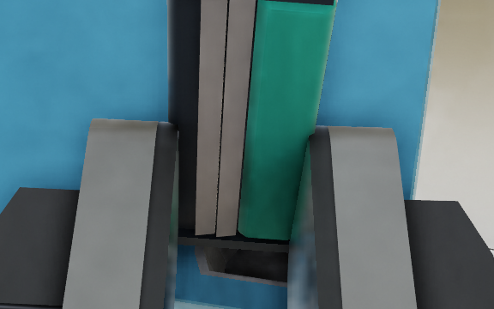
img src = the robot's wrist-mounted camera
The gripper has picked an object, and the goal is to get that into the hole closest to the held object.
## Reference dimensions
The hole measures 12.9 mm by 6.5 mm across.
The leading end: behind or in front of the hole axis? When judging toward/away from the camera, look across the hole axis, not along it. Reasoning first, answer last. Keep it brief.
Leading end at (233, 226), hole at (274, 245)
Gap along the axis ≈ 5.0 mm
Pushed straight in, it lands at (239, 240)
Its miss has a component of 16.4 px away from the viewer
Scale that way ≈ 10.49 px/mm
Offset = 16.4 / 10.49 = 1.6 mm
Final answer: behind
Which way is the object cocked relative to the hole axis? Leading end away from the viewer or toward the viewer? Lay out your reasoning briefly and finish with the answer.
Leading end at (233, 226)
30 mm back along its center line: (249, 31)
If it were straight, that would be at (186, 106)
The difference has a component of 55.1 px away from the viewer
At about 13.37 px/mm, that's 55.1 / 13.37 = 4.1 mm
Its tail end leans asin(4.1 / 30) = 8° that way, so its leading end points toward the viewer
Final answer: toward
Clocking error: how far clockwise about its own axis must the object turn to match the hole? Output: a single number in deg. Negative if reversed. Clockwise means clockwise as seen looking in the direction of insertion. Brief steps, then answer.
Across its leading end, its midline runs from (170, 221) to (296, 230)
Matched to the hole, that would run from (171, 214) to (295, 237)
So it's rolled about 7° anticlockwise
Final answer: 7
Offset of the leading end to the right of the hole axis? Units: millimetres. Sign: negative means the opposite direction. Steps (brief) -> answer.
Leading end at (233, 226), hole at (274, 245)
Gap along the axis ≈ 5.0 mm
Pushed straight in, it lands at (239, 240)
Its miss has a component of 31.9 px to the left
Scale that way ≈ 10.8 px/mm
Offset = 31.9 / 10.8 = 3.0 mm
Final answer: -3.0
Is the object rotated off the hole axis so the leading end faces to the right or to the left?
left
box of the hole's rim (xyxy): [203, 205, 345, 289]
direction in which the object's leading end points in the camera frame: [-0.05, 0.55, 0.83]
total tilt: 14 degrees
